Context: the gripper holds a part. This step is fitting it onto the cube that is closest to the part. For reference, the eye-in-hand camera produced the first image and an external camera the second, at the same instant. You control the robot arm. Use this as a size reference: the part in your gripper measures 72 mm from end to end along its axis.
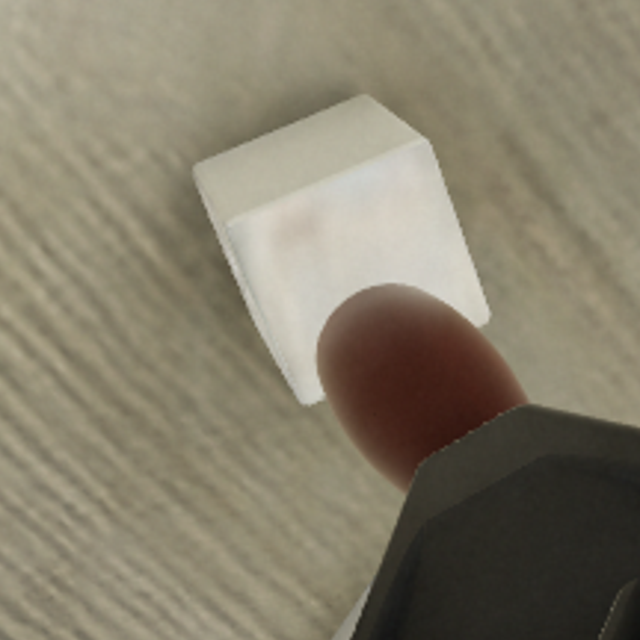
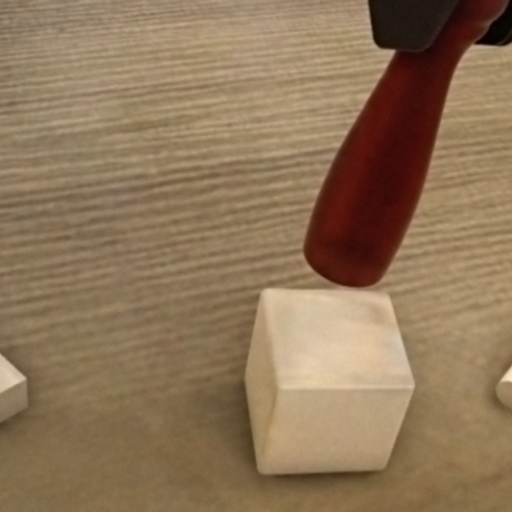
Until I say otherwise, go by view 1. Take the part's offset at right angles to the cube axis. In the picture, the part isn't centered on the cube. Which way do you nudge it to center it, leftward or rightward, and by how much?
Rightward, 2.9 mm
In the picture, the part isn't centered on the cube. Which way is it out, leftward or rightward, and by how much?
Leftward, 2.9 mm
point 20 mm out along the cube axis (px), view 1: (415, 338)
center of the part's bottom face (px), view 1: (386, 351)
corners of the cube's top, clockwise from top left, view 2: (260, 285), (389, 288), (417, 384), (278, 385)
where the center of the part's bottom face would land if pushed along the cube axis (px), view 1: (345, 297)
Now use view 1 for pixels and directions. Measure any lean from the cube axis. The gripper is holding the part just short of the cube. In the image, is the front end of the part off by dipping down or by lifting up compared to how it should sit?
down
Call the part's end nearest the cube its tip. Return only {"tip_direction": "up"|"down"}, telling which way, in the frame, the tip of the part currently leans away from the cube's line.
{"tip_direction": "down"}
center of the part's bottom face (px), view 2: (343, 260)
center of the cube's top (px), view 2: (337, 333)
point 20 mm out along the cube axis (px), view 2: (354, 264)
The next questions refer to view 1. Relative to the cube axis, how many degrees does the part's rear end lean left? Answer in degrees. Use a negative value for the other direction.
3.4
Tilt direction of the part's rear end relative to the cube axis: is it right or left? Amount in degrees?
left, 3.4°
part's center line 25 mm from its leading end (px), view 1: (445, 424)
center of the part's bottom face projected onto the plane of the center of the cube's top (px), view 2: (328, 322)
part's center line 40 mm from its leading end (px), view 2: (408, 95)
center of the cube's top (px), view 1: (366, 279)
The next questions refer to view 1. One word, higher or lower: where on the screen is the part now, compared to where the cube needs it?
lower
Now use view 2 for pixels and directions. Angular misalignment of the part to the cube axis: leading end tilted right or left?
left
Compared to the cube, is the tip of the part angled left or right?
Left.
